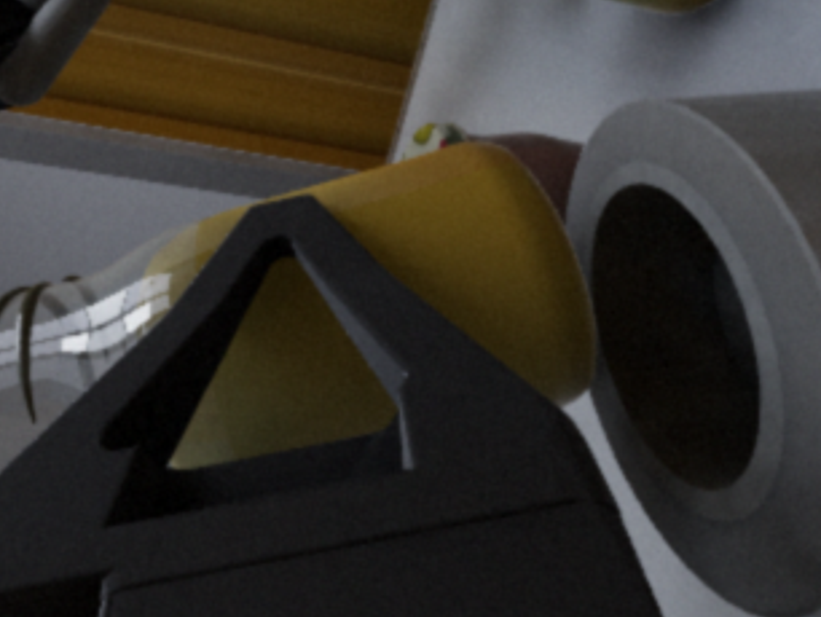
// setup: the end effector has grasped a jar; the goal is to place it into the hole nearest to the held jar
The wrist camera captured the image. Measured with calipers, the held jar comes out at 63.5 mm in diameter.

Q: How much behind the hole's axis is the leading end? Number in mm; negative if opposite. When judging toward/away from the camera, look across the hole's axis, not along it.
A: 3.8
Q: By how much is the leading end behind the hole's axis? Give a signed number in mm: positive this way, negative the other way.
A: 3.8
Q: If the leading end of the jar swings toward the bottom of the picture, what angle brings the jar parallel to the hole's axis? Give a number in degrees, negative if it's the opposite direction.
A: 12
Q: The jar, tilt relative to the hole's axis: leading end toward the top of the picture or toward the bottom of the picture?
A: Up
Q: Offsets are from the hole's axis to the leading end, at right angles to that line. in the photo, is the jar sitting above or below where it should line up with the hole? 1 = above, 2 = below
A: 1
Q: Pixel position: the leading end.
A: x=534, y=258
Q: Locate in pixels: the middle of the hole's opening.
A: x=655, y=324
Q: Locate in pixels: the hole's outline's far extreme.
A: x=596, y=321
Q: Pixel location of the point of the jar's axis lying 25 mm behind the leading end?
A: x=436, y=287
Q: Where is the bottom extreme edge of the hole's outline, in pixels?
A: x=689, y=484
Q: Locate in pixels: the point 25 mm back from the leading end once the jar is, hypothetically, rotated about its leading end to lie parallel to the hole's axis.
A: x=431, y=264
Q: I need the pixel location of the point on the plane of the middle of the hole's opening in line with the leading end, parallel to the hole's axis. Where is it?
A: x=632, y=252
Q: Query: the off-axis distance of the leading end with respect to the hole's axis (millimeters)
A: 16.9
